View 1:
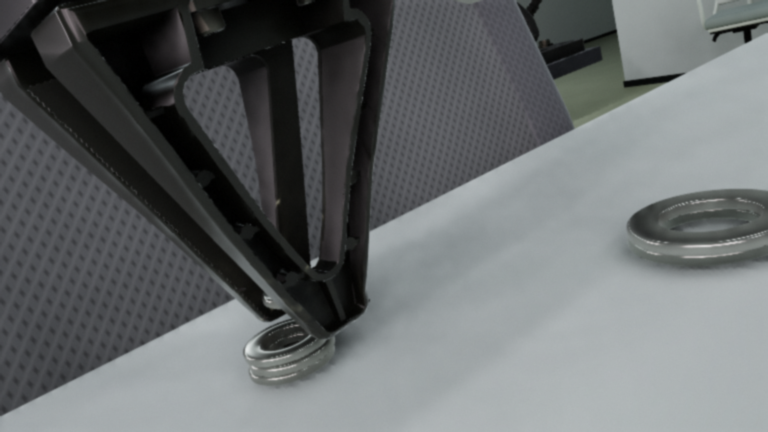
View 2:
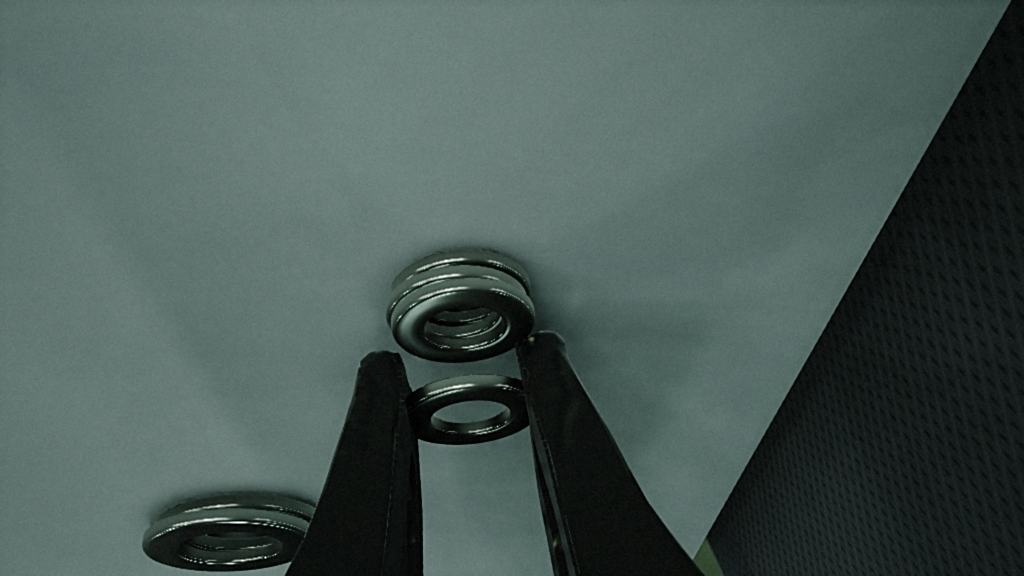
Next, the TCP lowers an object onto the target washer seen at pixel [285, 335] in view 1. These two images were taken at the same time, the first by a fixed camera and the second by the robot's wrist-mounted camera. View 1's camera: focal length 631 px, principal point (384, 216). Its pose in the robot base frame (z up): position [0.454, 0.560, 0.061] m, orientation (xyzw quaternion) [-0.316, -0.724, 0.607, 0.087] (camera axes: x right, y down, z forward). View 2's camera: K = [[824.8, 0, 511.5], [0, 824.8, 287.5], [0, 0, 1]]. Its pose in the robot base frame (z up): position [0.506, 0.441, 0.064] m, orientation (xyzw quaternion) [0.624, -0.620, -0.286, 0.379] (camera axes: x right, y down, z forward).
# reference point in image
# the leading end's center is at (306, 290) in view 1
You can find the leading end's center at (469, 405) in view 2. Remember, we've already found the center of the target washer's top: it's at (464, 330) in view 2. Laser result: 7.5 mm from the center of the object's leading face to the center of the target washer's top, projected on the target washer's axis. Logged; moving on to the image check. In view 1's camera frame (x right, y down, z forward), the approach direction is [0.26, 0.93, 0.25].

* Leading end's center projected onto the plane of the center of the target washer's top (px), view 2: (465, 358)
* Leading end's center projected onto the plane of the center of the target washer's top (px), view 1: (315, 319)
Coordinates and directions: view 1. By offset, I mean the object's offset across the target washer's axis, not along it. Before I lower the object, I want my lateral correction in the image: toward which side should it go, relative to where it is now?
The left.
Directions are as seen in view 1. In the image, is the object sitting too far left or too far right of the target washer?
Right
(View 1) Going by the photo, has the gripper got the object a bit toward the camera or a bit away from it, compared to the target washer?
A bit away from the camera, 3.2 mm.
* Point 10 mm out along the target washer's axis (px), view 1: (271, 295)
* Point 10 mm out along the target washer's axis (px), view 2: (470, 396)
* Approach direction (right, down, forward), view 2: [-0.11, -0.83, 0.55]
